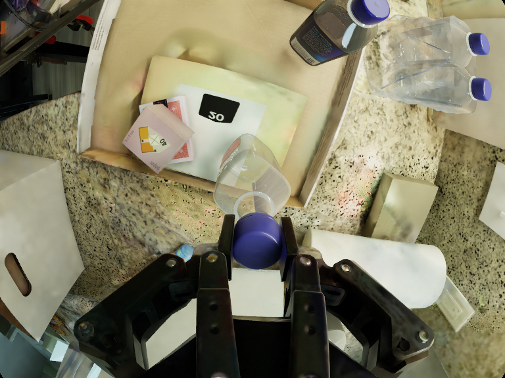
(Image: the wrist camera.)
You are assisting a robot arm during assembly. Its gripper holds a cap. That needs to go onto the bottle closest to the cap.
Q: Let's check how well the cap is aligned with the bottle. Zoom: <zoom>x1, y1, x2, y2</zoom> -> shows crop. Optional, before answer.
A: <zoom>210, 180, 310, 280</zoom>
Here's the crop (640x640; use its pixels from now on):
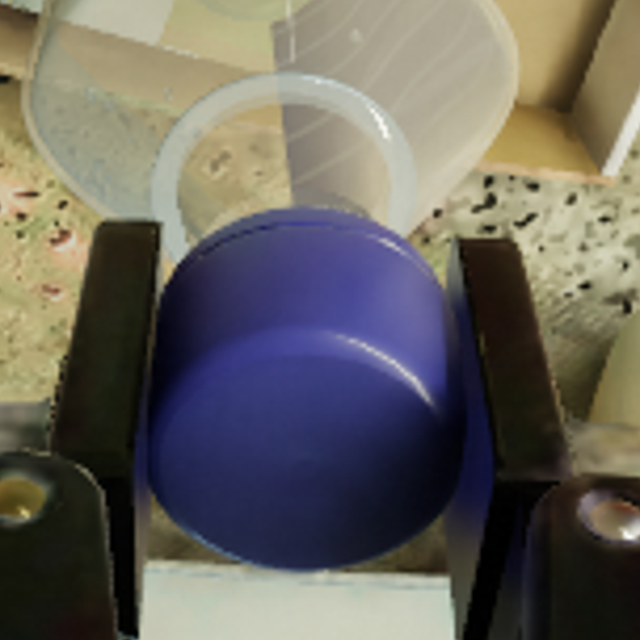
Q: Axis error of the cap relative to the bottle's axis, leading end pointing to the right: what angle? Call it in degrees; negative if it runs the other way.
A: 3.6
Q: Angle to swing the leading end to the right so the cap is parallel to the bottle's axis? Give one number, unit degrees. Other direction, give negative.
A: -3.6
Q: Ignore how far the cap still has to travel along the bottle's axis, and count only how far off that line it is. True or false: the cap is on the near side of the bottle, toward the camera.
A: True
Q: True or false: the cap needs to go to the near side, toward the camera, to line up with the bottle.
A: False
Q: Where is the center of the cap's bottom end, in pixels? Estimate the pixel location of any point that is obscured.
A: [303, 326]
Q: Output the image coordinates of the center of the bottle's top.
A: [293, 276]
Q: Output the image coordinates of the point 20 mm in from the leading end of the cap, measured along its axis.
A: [304, 455]
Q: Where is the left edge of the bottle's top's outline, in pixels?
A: [190, 287]
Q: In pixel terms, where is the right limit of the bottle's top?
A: [395, 263]
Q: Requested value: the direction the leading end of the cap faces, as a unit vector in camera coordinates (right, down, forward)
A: [0.01, -0.41, 0.91]
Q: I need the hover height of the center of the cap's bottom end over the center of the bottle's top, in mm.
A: 17.4 mm
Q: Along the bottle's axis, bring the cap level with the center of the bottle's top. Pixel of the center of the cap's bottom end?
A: [292, 236]
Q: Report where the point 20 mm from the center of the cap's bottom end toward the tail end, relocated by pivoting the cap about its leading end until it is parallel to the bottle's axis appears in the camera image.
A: [318, 455]
